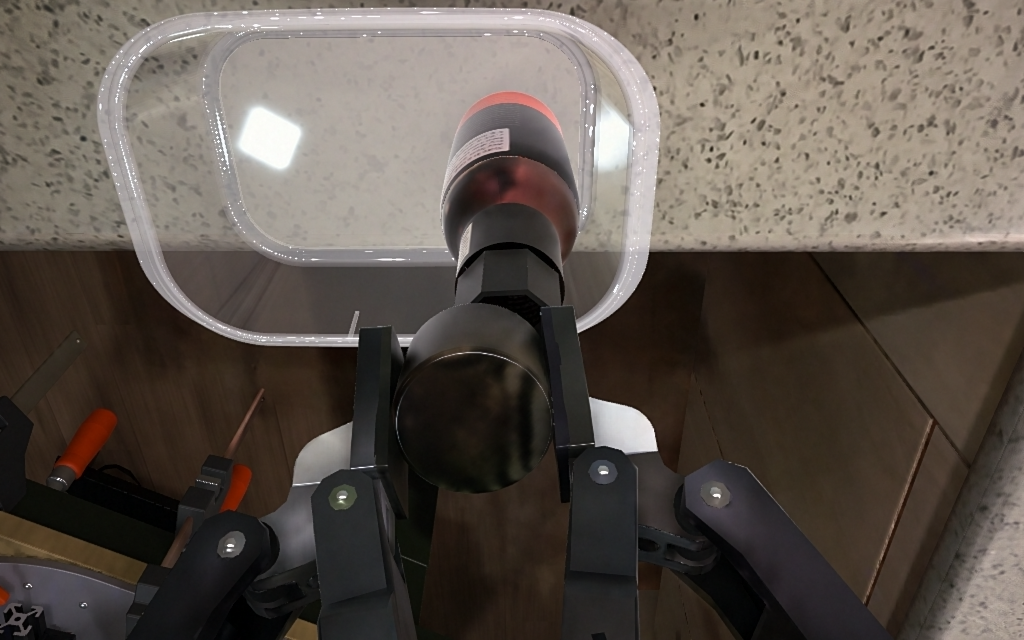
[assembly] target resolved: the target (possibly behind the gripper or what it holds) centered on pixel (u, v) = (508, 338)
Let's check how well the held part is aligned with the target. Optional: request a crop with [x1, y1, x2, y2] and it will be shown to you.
[310, 230, 610, 530]
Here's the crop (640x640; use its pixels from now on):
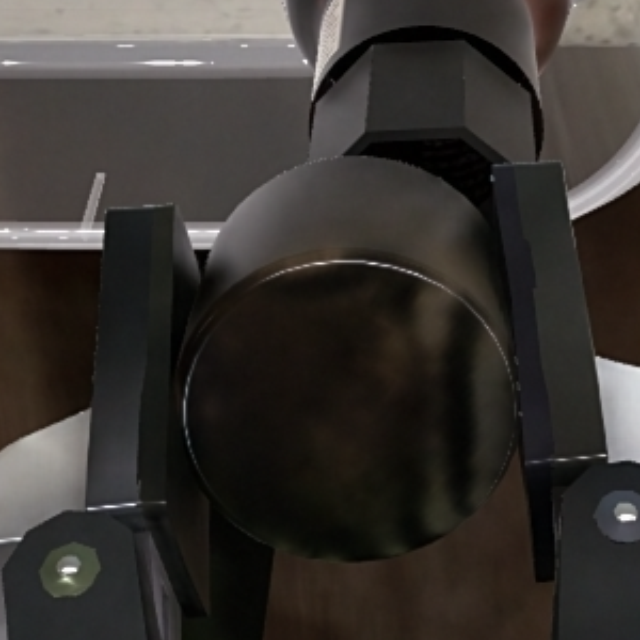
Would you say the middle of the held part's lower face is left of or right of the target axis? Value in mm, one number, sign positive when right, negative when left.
-7.0
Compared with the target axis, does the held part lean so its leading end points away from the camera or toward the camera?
Away
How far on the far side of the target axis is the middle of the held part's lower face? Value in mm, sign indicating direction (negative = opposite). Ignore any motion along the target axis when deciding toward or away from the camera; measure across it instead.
1.6
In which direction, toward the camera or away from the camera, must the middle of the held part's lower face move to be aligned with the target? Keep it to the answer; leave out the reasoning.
Toward
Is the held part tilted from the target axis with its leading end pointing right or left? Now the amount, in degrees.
Left, 1 degree
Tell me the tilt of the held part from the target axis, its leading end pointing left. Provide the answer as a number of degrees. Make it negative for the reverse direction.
1
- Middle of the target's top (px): [423, 230]
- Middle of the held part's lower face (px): [356, 301]
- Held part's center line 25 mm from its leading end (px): [350, 416]
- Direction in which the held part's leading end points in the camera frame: [-0.02, -0.37, 0.93]
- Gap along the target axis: 12.5 mm
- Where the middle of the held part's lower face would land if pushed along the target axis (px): [362, 238]
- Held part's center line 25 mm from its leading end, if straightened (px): [343, 453]
